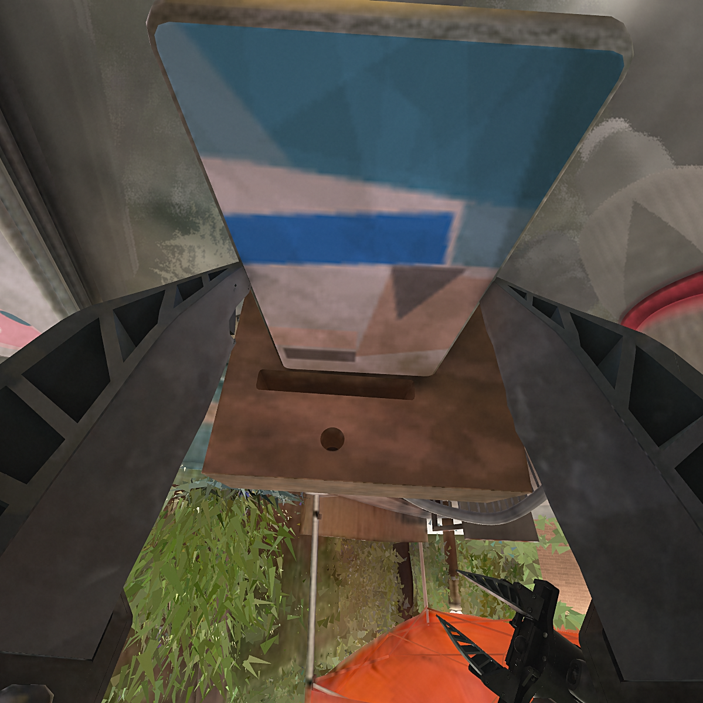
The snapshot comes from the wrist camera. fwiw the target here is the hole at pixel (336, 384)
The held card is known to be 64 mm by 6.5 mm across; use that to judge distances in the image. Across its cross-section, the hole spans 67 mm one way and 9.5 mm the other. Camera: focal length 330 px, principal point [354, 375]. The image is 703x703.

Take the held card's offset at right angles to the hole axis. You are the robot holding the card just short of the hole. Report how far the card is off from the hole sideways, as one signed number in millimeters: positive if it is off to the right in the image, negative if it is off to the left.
+8.3 mm
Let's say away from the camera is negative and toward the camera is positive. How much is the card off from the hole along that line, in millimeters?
-7.7 mm
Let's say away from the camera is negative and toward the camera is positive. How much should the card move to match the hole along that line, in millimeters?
+7.7 mm
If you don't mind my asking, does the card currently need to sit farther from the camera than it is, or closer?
closer
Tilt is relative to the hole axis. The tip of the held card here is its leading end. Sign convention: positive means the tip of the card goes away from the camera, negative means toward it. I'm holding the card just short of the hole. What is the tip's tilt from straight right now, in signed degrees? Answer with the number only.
3
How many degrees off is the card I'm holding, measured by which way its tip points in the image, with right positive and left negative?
2°
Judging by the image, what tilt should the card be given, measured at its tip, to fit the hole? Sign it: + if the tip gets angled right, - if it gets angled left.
-2°
